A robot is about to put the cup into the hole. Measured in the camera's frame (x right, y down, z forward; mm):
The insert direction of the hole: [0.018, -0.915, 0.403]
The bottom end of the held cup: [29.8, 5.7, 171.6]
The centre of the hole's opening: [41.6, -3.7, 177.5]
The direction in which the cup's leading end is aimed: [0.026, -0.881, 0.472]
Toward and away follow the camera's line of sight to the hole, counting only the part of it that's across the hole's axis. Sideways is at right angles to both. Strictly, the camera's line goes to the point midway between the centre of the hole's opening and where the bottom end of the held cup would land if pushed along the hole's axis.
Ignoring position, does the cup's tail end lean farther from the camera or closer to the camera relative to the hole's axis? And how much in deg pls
closer, 4°

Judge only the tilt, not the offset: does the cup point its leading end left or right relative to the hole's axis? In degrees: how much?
0°

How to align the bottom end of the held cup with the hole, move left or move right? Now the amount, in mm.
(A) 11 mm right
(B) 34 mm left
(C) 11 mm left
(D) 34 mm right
A

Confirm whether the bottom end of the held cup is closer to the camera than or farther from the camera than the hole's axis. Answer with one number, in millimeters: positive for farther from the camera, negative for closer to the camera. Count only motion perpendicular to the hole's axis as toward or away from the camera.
-4
